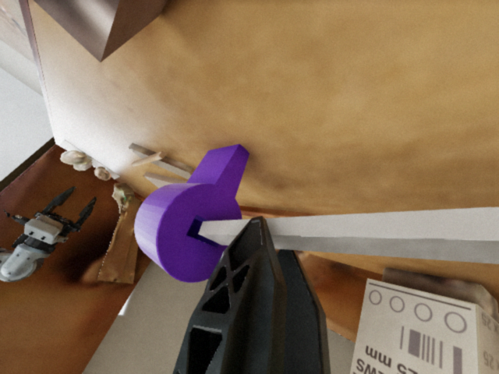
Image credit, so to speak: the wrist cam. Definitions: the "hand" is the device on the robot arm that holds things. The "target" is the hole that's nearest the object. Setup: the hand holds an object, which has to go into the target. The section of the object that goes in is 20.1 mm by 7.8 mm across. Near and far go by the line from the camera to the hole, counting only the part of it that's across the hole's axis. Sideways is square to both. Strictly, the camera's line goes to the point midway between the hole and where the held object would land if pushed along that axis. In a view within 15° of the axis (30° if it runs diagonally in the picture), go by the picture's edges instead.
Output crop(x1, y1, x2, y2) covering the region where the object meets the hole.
crop(140, 140, 360, 360)
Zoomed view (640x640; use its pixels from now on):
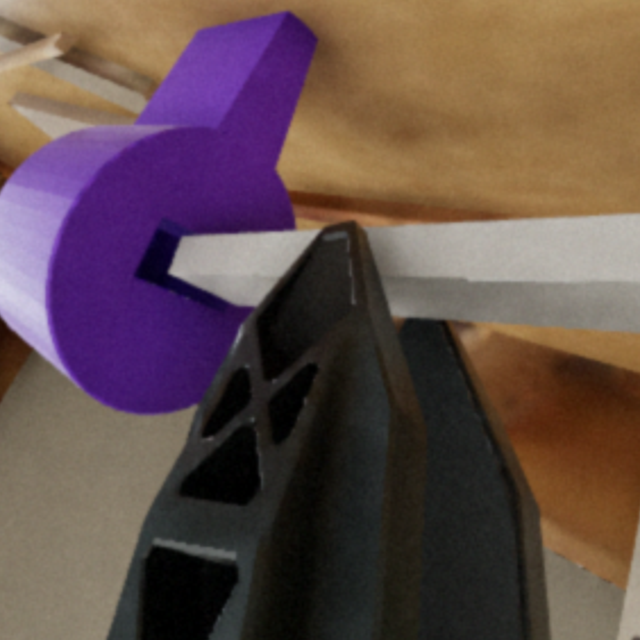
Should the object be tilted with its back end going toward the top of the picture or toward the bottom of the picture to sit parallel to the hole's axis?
Down
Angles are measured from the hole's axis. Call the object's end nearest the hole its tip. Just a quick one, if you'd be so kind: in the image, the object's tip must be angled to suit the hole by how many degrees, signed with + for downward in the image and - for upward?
-11°
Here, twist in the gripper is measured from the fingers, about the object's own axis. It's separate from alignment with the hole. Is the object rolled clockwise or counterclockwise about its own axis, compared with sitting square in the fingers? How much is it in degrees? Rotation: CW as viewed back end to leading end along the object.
7° counterclockwise
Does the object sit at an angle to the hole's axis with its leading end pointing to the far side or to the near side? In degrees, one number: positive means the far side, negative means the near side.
-1
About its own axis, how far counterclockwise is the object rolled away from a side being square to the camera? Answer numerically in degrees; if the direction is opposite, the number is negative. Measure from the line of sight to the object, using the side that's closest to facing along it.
-19
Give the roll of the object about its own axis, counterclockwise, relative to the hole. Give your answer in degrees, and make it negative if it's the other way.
-1
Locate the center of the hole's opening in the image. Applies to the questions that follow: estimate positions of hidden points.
[195, 267]
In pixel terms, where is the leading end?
[209, 272]
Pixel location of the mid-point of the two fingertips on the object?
[389, 261]
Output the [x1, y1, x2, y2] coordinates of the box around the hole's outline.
[132, 216, 248, 313]
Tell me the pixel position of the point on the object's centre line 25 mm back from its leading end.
[298, 273]
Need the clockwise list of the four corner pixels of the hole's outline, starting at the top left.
[162, 216], [248, 259], [225, 313], [132, 276]
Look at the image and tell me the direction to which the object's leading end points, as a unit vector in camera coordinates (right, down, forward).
[-0.76, 0.14, 0.63]
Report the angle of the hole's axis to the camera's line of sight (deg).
35
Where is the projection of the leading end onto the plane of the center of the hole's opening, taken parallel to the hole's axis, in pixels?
[196, 267]
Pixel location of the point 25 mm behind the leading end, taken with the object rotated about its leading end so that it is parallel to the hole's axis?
[289, 299]
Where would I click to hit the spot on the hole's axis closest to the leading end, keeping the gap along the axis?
[208, 271]
